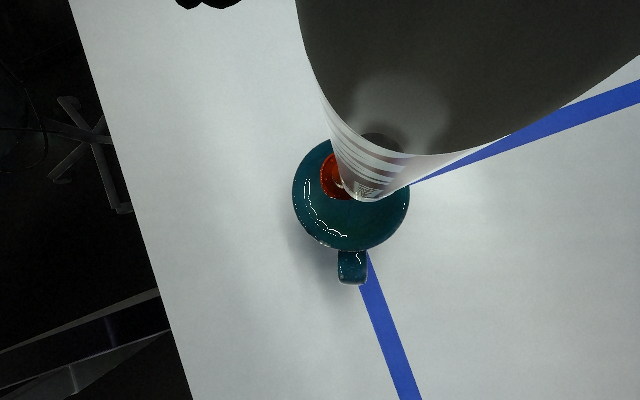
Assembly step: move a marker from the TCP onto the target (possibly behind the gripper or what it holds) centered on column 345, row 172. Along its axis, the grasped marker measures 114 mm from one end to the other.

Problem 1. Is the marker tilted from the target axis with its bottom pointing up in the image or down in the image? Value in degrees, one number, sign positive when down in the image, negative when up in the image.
1

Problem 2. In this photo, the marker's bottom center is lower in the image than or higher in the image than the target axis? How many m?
Lower, 0.0012 m

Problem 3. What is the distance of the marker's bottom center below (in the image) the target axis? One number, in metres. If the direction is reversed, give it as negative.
0.0012
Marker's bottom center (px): (368, 174)
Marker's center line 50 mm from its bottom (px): (394, 115)
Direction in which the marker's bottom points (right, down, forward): [0.12, 0.05, 0.99]
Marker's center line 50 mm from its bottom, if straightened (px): (401, 121)
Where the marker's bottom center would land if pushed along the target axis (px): (367, 175)
